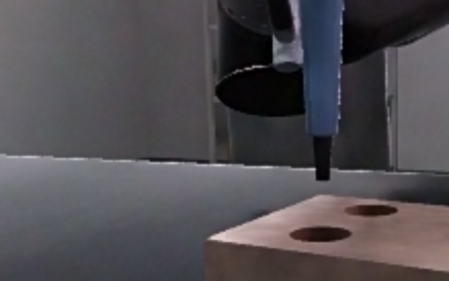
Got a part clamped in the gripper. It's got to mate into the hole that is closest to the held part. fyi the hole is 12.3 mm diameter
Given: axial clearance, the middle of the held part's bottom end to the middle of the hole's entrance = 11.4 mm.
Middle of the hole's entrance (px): [320, 234]

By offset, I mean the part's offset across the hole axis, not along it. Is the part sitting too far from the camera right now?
No

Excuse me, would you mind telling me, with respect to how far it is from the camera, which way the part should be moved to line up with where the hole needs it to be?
Farther from the camera
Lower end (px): [322, 180]
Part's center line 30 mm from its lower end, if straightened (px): [319, 16]
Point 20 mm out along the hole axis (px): [318, 132]
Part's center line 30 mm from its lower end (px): [320, 16]
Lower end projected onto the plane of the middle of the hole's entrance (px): [324, 239]
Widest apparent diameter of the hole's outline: 63 px
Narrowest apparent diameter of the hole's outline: 16 px
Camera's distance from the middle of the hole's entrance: 14.5 cm
